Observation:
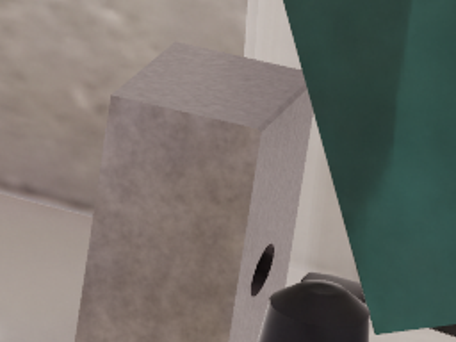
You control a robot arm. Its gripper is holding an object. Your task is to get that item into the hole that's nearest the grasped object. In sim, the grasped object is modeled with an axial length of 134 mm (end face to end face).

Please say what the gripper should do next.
Tilt the object's tail end 3 degrees toward the top of the picture and 6 degrees further from the camera, pivoting on its leading end. Shift the object 4.7 mm further from the camera. Then push it straight in.

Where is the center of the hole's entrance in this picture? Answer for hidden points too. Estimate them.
[262, 270]

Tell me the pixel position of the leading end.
[306, 277]

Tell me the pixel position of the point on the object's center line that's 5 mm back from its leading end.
[341, 287]

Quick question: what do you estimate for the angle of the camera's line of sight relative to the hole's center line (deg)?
78

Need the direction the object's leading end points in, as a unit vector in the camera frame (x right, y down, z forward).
[-0.90, -0.25, 0.35]

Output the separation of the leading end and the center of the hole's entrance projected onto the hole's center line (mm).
6.8

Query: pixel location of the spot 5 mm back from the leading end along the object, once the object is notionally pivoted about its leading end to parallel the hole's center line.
[343, 285]

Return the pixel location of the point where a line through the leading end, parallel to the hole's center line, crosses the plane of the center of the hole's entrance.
[255, 265]

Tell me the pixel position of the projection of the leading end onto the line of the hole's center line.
[312, 281]

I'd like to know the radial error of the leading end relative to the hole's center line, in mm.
4.7
